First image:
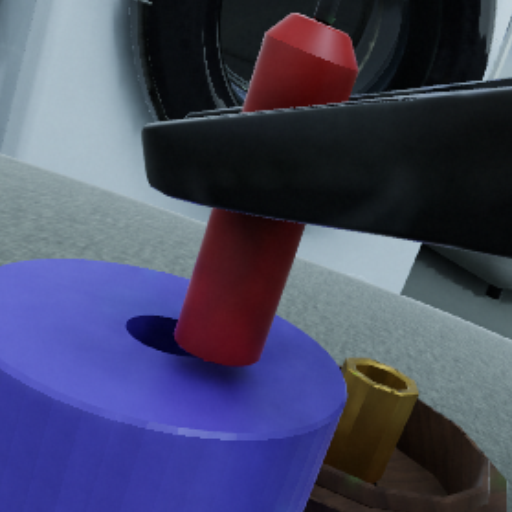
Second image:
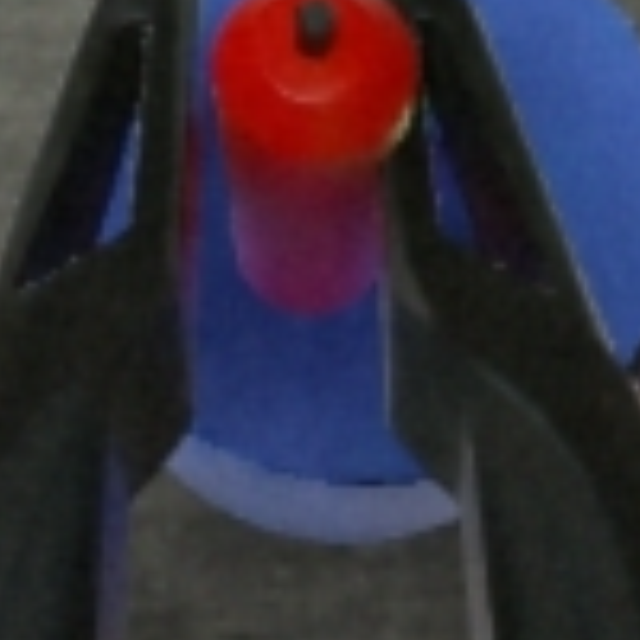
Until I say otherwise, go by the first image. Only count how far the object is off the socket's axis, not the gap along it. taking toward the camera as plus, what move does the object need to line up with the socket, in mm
-5.2 mm
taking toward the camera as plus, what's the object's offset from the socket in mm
+5.2 mm
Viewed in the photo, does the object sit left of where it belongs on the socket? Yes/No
No
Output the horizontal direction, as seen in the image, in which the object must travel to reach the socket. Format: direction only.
left
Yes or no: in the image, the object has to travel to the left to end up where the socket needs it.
Yes
